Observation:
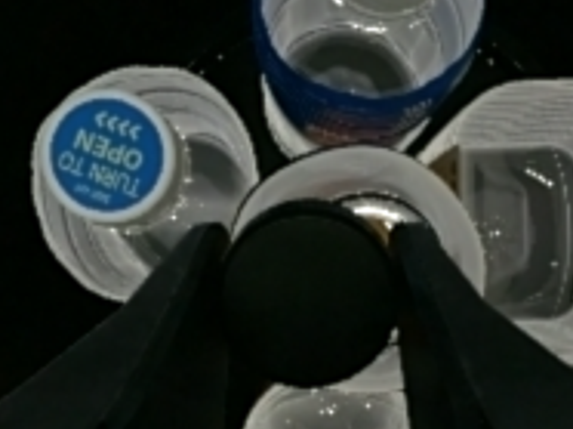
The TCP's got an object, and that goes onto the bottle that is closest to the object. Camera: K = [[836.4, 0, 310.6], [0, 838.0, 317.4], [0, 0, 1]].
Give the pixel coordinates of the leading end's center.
(308, 286)
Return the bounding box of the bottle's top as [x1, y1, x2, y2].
[301, 203, 439, 341]
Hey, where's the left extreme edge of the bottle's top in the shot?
(301, 273)
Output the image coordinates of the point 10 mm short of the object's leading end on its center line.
(307, 300)
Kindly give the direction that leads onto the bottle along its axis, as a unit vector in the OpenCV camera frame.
[0.01, -0.07, 1.00]
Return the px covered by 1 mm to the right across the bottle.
5.5
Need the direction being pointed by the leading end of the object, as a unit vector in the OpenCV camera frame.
[0.02, -0.26, 0.96]
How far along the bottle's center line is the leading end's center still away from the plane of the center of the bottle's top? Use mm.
Can't tell exactly when looking along the axis: about 5 to 21 mm. A look from the side would help.
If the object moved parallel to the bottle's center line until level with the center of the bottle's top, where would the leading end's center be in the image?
(309, 284)
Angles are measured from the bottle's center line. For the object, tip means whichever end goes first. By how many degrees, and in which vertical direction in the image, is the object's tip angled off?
11° up
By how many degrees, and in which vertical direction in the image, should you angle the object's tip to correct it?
11° down
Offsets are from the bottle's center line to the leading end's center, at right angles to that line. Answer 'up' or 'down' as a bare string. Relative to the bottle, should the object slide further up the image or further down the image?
up
